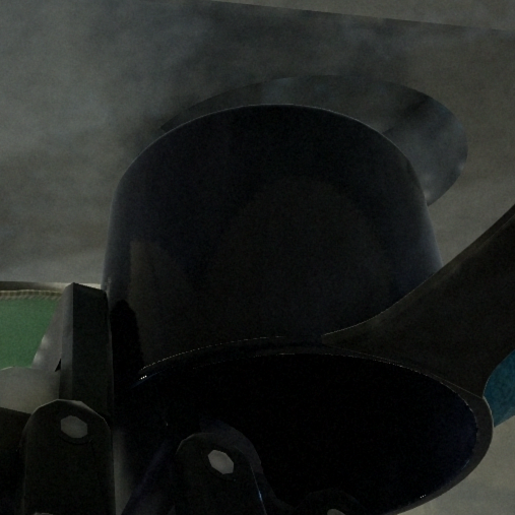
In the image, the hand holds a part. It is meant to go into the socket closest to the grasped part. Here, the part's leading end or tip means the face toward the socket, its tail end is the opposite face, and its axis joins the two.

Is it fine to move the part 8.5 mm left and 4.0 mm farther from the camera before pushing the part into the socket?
No. That move goes the wrong way. Swing the part's tail end 13.8° farther from the camera, pivoting on its leading end. Move the part 8.5 mm right and 4.0 mm farther from the camera. Then guide it straight in.
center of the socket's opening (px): [299, 176]
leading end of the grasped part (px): [265, 213]
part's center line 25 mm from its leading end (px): [272, 302]
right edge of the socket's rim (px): [466, 160]
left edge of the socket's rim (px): [135, 192]
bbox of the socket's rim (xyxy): [133, 75, 466, 248]
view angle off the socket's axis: 60.2°
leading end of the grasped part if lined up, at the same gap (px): [303, 217]
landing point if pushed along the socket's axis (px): [262, 171]
